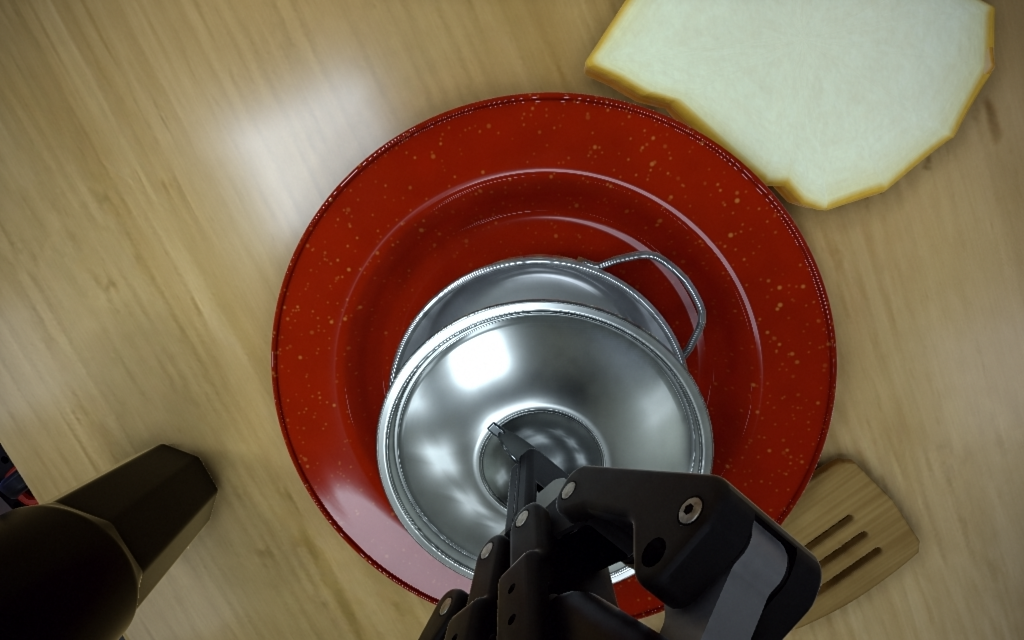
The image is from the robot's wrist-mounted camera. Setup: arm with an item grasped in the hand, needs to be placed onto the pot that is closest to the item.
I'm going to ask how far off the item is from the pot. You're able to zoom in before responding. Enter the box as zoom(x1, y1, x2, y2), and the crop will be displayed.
zoom(290, 100, 830, 640)
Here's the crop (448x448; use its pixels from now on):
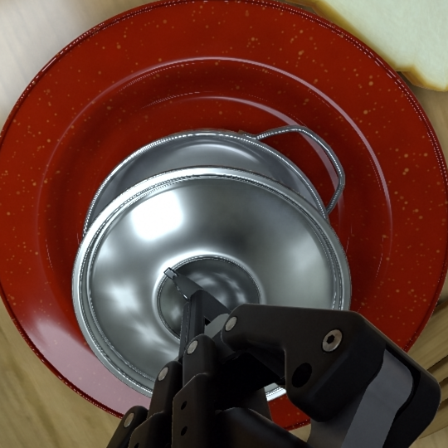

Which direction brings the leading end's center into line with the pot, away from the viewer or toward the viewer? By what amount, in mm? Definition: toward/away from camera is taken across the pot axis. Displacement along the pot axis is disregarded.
10.5 mm toward

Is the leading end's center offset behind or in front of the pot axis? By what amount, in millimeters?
10.5 mm behind

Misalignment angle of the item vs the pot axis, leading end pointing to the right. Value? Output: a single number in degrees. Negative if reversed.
-0.2

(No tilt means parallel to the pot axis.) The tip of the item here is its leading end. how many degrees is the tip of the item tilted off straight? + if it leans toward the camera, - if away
+5.1°

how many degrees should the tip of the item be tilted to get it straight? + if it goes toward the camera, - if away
-5.1°
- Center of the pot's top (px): (205, 256)
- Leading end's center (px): (209, 292)
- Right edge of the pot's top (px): (334, 261)
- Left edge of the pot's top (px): (80, 252)
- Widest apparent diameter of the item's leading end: 251 px
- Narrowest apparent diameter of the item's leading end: 220 px
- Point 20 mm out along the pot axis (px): (204, 274)
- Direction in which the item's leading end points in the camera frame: [0.05, -0.31, 0.95]
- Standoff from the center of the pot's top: 16.5 mm
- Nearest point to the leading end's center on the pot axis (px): (204, 270)
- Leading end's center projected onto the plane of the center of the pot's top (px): (209, 277)
